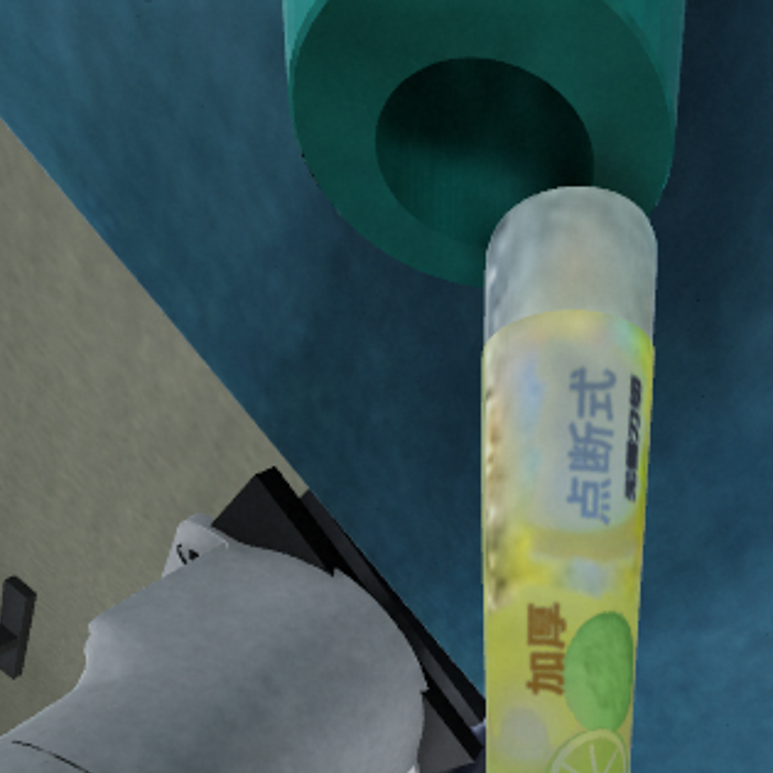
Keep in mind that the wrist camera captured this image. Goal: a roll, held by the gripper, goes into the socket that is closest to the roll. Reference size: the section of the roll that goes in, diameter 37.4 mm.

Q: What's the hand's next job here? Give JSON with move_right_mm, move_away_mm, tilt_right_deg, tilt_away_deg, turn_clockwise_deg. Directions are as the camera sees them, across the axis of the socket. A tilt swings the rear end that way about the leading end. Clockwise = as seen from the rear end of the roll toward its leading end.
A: {"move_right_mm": -16.7, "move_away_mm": -15.5, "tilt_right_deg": -2, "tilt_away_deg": 0, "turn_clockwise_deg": 0}
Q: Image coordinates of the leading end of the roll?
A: (570, 250)
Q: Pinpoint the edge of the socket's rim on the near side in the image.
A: (479, 57)
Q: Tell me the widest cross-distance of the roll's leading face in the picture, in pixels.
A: 168 px
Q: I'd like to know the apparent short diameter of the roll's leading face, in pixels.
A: 120 px
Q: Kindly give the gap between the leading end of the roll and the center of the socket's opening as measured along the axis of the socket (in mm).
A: 2 mm
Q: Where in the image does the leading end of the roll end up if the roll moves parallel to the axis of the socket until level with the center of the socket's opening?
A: (571, 240)
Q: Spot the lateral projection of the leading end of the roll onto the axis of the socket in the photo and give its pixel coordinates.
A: (486, 184)
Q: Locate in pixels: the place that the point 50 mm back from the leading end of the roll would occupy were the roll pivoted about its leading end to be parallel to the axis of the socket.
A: (559, 510)
